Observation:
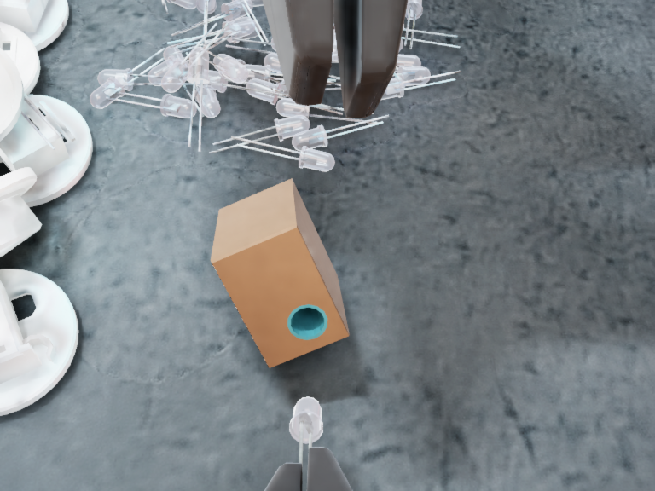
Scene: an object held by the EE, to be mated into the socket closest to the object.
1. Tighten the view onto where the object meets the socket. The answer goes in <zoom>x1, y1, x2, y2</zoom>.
<zoom>160, 161, 490, 491</zoom>
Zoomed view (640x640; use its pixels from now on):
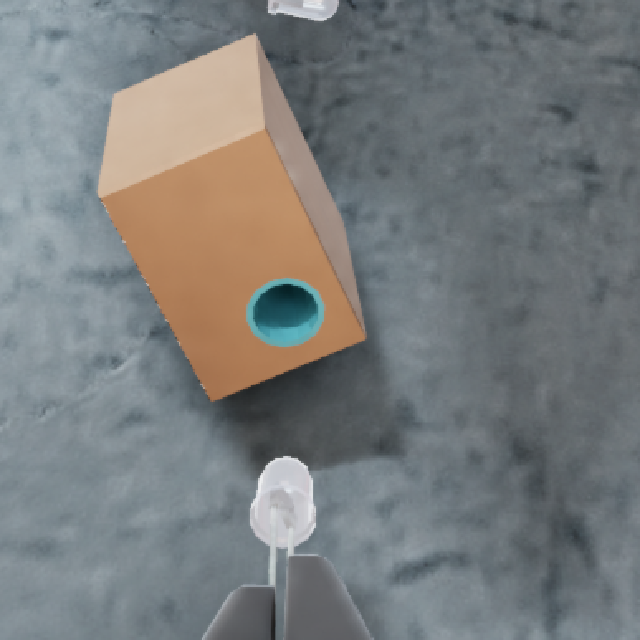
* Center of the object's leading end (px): (286, 472)
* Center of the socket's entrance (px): (285, 313)
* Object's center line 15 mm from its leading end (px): (279, 558)
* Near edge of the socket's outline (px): (282, 284)
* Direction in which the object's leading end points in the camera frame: [0.01, -0.25, 0.97]
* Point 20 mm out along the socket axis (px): (297, 430)
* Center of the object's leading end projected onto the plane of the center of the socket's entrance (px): (280, 398)
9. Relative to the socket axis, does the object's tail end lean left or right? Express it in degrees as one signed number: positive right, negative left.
-4
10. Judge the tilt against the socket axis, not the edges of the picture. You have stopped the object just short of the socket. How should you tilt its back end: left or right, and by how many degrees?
Right, 4°
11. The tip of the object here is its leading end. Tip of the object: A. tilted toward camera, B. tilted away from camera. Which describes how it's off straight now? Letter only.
B
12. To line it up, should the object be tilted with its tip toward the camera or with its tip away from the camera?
Tilt it 9° with its tip toward the camera.
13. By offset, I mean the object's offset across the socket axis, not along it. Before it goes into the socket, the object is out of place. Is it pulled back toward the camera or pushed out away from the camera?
Pushed out
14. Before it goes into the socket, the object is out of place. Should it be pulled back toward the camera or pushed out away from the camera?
Pulled back
